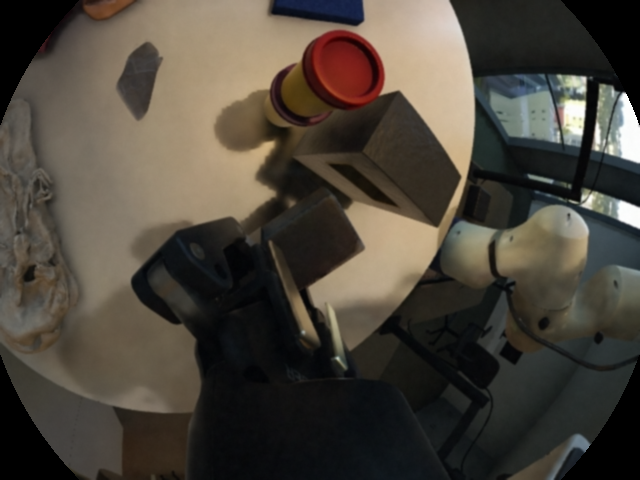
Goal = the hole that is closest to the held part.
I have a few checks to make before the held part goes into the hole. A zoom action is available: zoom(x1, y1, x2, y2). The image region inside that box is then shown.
zoom(170, 140, 450, 420)
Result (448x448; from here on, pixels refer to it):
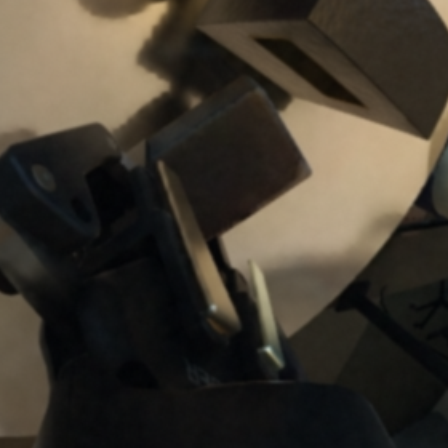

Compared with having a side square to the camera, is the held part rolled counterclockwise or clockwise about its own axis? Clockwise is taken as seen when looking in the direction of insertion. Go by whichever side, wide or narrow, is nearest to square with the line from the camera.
Clockwise

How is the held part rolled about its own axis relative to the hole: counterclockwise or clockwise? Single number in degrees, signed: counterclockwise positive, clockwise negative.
+6.6

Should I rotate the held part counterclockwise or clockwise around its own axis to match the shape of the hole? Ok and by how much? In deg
Clockwise, 6.6°

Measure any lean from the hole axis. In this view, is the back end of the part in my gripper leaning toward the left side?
Yes

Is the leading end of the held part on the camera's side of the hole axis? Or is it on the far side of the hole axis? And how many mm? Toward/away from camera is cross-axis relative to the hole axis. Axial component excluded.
Can't tell exactly from this view: probably between 5.0 mm to the camera's side and 8.0 mm to the far side. A closer look or another angle would help.
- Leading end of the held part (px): [281, 122]
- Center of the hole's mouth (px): [310, 72]
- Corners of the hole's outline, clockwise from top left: [251, 37], [288, 39], [367, 107], [325, 96]
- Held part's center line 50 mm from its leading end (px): [189, 183]
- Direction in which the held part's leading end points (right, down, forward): [0.83, -0.55, -0.05]
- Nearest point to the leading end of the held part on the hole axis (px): [281, 122]
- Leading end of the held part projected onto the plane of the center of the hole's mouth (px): [310, 72]
